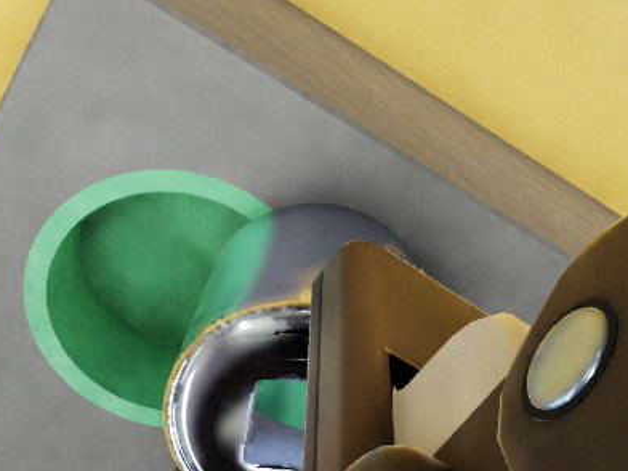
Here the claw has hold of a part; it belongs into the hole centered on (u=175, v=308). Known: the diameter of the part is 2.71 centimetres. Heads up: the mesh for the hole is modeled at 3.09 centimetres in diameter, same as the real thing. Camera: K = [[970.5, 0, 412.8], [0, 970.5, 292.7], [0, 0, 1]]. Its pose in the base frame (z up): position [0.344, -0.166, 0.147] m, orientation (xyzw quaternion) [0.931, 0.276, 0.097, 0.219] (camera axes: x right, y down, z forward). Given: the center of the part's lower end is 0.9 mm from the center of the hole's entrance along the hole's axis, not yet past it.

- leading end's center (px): [319, 303]
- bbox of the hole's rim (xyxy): [47, 191, 300, 411]
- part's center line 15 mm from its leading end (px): [310, 365]
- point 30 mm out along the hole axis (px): [126, 456]
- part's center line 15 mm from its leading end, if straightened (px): [315, 368]
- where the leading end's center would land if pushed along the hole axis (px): [319, 300]
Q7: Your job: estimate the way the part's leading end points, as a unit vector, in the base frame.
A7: [0.05, 0.00, -1.00]
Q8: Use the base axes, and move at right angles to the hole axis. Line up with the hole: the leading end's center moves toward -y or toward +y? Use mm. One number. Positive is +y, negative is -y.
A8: -10
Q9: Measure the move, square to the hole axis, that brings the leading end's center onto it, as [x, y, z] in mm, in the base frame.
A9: [-14.5, -10.4, 0.0]
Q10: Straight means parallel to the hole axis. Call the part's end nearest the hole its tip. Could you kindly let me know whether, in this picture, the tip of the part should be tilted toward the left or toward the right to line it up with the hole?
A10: The tip should be tilted toward the left.
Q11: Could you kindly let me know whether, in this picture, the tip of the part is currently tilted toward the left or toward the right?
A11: The tip is tilted toward the right.
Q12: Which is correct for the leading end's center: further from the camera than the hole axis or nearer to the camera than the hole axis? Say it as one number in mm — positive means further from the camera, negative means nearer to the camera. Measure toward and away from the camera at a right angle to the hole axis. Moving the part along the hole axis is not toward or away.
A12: -5
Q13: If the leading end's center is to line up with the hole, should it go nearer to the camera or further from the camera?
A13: further
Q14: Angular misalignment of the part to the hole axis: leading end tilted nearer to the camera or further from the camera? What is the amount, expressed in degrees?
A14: 1° further
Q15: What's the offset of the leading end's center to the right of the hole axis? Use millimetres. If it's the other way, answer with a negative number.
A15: +17
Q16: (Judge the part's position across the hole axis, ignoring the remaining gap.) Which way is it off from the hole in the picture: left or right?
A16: Right
